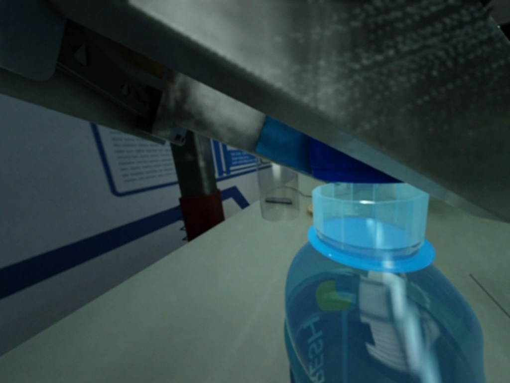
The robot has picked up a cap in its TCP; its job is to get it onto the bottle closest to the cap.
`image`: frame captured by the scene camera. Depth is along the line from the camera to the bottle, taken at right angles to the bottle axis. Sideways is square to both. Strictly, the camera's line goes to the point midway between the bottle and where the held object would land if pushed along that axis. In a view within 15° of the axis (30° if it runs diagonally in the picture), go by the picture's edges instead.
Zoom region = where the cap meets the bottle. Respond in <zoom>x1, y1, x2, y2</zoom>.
<zoom>240, 60, 510, 330</zoom>
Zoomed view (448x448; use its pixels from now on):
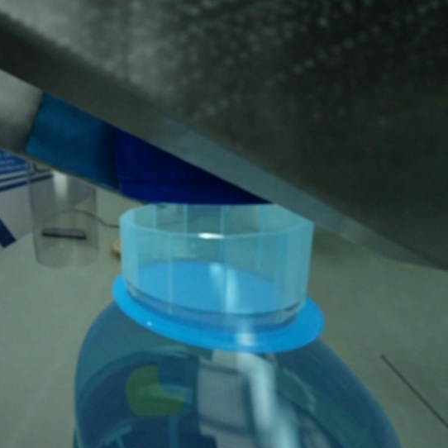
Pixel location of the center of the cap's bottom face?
(217, 189)
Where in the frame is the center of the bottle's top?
(201, 214)
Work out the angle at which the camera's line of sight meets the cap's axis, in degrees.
82
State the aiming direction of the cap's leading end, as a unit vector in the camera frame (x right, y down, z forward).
[0.09, 0.98, 0.20]
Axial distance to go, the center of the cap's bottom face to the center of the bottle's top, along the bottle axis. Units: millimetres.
6.0 mm
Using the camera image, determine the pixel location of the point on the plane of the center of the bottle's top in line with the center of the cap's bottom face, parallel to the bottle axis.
(216, 216)
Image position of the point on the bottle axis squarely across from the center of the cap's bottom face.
(201, 189)
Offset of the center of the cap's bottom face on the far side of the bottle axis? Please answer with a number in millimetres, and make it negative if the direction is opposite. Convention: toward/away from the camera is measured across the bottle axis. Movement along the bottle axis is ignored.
-1.4
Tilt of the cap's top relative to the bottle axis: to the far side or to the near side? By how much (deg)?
1° to the far side
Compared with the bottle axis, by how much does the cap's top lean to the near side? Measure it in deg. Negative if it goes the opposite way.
-1
